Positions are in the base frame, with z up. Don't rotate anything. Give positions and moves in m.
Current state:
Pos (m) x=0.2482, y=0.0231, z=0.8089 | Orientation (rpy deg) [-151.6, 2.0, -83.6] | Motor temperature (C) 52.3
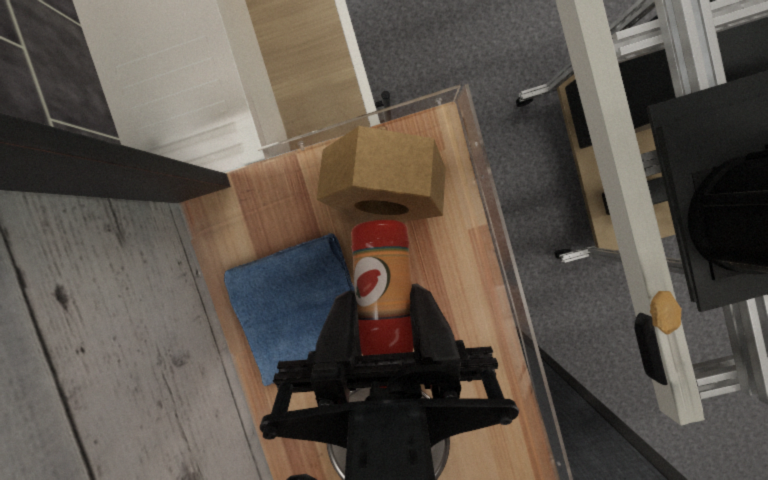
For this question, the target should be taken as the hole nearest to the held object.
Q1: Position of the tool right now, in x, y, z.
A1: x=0.2482, y=0.0231, z=0.8089

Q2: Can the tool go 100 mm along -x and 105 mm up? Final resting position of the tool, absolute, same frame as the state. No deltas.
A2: x=0.1482, y=0.0231, z=0.9139
